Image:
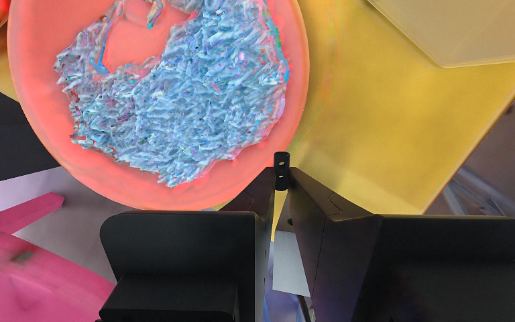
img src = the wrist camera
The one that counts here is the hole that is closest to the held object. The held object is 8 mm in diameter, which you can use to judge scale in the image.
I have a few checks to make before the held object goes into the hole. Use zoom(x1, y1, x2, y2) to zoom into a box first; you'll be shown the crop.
zoom(210, 130, 350, 270)
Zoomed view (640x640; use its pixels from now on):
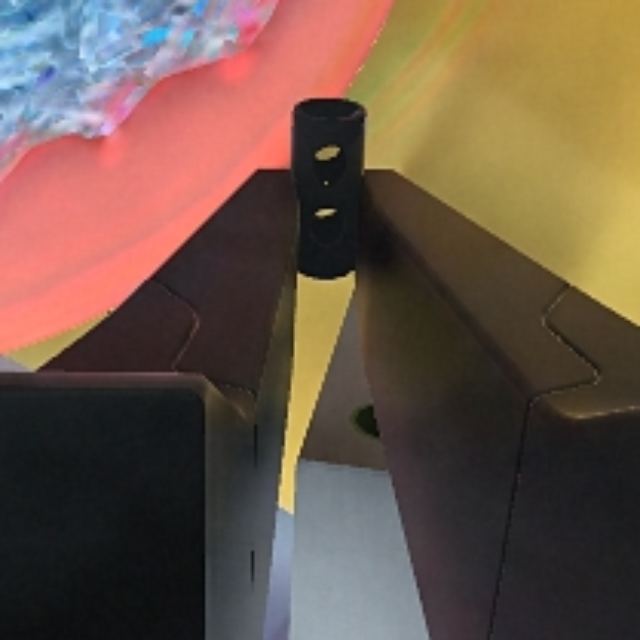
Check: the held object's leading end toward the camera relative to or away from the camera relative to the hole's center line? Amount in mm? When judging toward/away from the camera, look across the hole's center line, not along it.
toward, 5 mm
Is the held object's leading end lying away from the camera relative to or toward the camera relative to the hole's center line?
toward
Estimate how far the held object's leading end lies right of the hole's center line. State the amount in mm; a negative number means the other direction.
-9
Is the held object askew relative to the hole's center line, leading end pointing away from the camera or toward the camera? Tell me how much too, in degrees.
away, 10 degrees
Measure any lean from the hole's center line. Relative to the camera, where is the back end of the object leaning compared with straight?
Toward the camera
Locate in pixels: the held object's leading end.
(322, 265)
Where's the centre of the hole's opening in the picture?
(394, 422)
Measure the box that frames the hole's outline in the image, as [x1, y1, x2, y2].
[355, 404, 434, 441]
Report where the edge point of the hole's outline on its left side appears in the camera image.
(355, 418)
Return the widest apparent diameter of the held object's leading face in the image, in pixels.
71 px
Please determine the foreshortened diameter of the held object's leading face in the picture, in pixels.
33 px
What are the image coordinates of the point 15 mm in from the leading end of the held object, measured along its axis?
(328, 139)
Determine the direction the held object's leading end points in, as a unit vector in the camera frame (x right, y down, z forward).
[0.00, 0.93, 0.36]
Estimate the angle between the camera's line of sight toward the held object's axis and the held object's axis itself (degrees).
62 degrees
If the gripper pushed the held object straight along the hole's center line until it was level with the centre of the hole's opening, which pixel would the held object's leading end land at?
(315, 433)
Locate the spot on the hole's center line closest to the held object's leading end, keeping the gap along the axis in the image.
(404, 258)
